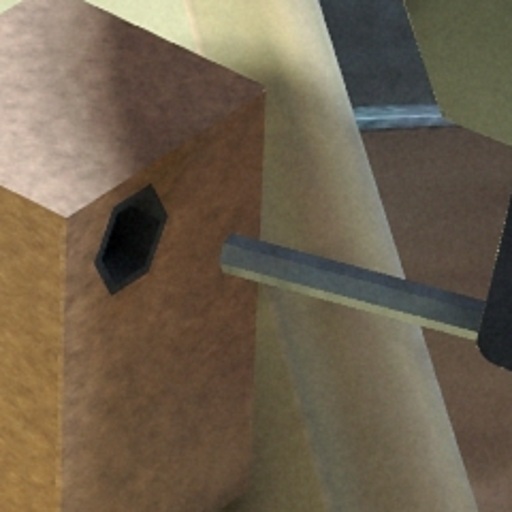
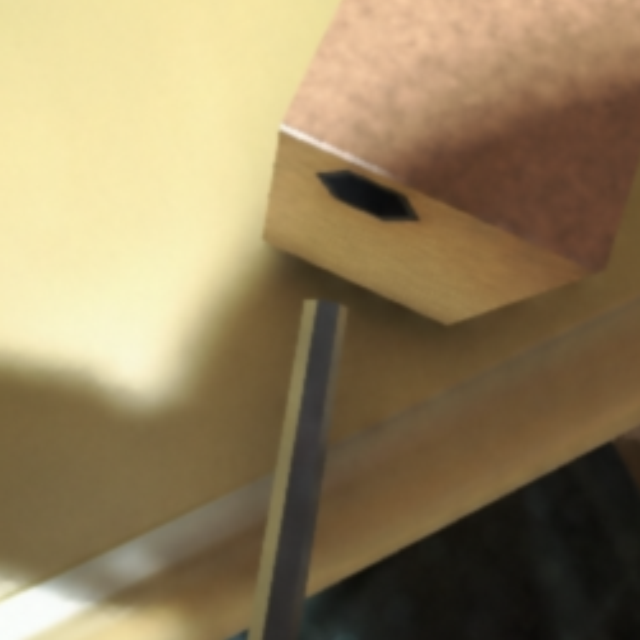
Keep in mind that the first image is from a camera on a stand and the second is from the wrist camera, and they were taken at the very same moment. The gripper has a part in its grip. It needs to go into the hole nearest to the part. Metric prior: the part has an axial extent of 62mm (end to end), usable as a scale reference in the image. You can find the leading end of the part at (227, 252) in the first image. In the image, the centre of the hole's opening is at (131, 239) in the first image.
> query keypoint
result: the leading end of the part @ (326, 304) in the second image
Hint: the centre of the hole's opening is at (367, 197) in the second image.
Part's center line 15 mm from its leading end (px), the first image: (352, 286)
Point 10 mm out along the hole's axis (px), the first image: (201, 274)
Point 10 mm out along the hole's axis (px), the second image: (331, 279)
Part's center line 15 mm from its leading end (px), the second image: (300, 463)
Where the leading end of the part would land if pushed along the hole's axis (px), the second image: (376, 188)
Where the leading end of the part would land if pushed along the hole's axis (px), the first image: (133, 206)
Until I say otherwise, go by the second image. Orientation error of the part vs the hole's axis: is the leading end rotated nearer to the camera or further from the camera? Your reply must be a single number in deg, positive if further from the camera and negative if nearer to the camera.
1
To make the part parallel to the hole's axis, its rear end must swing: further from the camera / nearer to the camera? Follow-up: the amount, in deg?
1 degree further
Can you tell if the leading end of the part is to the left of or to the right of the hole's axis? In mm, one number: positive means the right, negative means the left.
0.5
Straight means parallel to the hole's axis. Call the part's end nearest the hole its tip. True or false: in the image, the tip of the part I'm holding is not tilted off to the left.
False
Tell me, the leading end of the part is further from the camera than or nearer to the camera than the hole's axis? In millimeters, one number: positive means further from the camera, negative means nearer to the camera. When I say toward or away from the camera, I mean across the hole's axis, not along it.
-4.2
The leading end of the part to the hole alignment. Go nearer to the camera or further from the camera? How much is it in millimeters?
4.2 mm further
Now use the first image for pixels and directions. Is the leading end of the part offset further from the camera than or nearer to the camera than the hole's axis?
Nearer
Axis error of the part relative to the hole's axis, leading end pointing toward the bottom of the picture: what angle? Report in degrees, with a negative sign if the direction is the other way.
10
